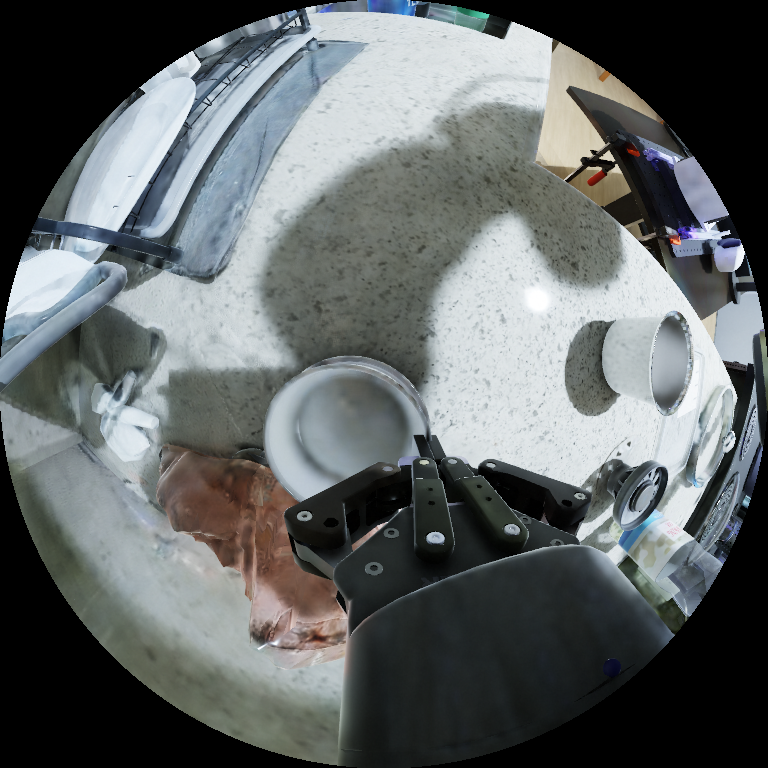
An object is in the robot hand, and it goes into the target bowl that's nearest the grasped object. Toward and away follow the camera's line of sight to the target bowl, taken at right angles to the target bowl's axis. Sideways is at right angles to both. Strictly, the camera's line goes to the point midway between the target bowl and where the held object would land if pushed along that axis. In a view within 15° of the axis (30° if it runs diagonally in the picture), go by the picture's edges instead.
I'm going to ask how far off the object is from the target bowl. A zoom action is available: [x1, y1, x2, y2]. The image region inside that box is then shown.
[220, 260, 520, 560]
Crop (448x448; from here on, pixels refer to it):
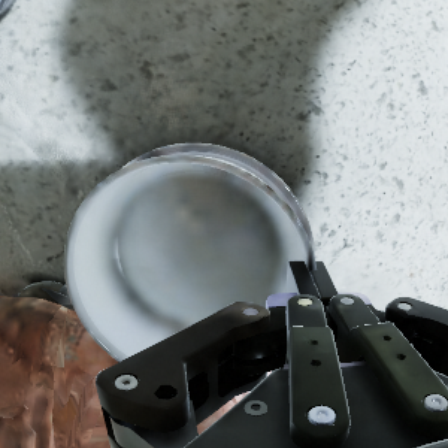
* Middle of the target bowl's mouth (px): (195, 263)
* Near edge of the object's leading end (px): (230, 171)
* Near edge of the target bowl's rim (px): (237, 158)
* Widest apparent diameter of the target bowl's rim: 221 px
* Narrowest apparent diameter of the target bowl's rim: 203 px
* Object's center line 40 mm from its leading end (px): (185, 285)
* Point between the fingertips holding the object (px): (303, 281)
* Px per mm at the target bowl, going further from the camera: 1.6
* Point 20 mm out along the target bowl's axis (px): (190, 277)
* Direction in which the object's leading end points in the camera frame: [0.03, -0.20, 0.98]
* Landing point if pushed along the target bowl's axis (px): (201, 243)

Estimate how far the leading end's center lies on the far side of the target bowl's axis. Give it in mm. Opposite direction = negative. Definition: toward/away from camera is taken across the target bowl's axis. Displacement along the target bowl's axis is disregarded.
-12.3

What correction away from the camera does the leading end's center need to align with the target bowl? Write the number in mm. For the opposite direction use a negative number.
+12.3
